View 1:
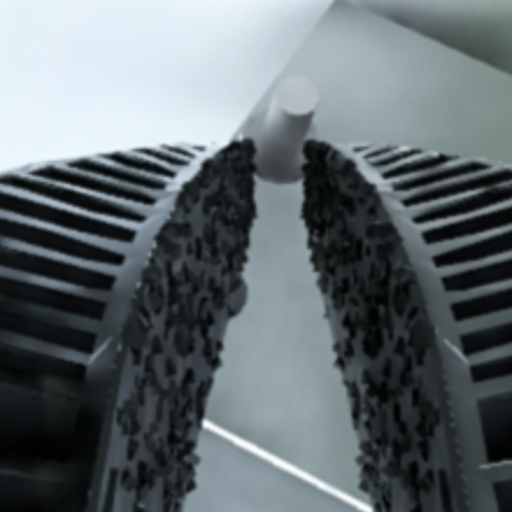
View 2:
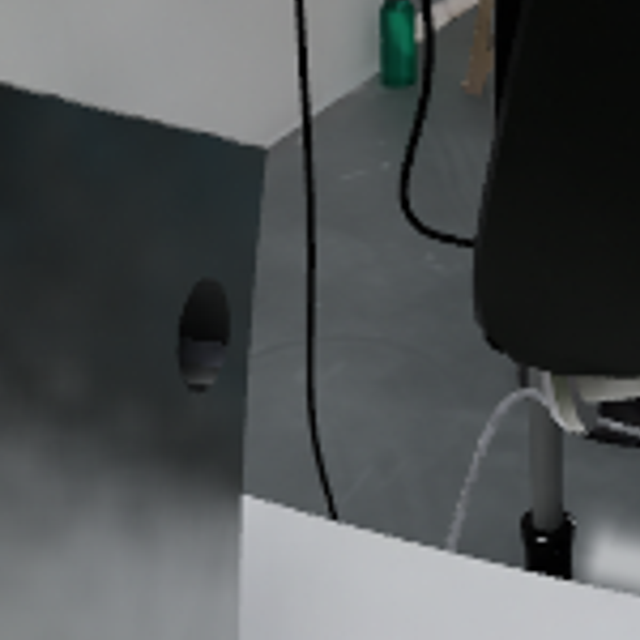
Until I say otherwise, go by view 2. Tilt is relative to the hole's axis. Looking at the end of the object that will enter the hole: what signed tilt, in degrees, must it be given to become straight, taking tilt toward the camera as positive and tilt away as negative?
8°
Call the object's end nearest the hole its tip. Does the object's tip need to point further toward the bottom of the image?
No
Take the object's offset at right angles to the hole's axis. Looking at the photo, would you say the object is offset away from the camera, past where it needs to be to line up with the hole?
No
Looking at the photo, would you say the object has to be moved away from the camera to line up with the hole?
Yes
